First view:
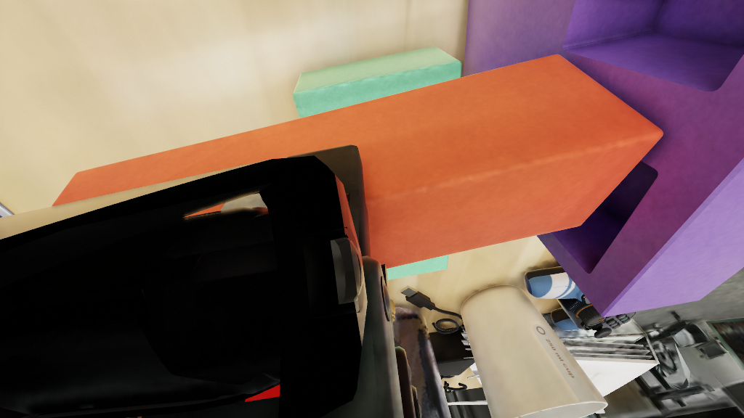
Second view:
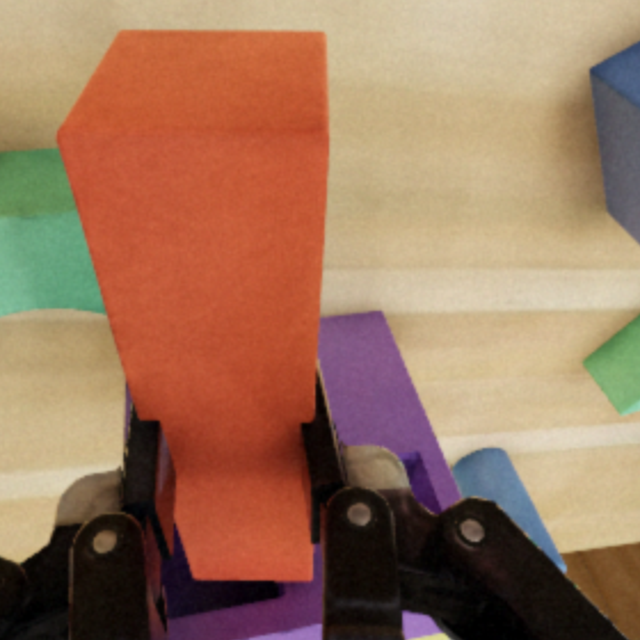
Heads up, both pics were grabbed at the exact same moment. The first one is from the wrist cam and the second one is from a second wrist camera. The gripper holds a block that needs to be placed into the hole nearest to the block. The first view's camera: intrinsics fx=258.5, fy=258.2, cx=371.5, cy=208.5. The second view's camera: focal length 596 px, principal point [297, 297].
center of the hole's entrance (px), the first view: [566, 188]
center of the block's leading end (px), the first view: [571, 143]
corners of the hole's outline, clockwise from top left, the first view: [545, 105], [662, 171], [589, 275], [519, 196]
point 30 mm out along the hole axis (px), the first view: [476, 205]
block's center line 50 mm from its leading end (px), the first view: [409, 181]
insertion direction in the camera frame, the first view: [0.98, -0.19, -0.02]
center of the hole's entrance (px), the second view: [213, 541]
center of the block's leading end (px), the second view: [257, 521]
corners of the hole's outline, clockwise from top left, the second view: [149, 493], [265, 474], [286, 596], [150, 622]
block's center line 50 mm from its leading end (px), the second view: [248, 437]
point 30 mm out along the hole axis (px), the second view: [206, 494]
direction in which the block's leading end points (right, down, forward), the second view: [0.00, 0.71, 0.70]
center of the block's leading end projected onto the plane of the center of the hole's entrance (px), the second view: [257, 522]
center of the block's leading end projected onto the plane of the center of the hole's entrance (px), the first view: [574, 142]
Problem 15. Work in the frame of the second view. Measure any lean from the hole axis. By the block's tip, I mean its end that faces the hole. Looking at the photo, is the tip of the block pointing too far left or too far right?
It's pointing too far right.
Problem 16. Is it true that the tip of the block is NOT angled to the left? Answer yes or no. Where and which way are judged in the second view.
yes
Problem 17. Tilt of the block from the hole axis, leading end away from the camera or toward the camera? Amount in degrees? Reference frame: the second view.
away, 1 degree
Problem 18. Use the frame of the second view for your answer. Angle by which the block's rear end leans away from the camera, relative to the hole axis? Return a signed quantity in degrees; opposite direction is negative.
-1
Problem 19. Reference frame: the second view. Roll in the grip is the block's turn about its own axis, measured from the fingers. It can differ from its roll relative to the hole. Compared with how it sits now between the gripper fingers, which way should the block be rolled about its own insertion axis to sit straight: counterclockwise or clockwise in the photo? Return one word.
counterclockwise
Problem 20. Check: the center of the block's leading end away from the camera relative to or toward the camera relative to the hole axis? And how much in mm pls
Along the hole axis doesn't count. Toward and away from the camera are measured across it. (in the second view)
away, 4 mm
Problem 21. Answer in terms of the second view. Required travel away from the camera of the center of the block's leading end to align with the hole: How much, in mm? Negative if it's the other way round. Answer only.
-4
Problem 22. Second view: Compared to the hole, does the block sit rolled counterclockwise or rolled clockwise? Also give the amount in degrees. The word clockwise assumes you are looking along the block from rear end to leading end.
clockwise, 12 degrees
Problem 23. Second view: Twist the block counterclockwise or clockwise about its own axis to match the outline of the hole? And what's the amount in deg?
counterclockwise, 12 degrees
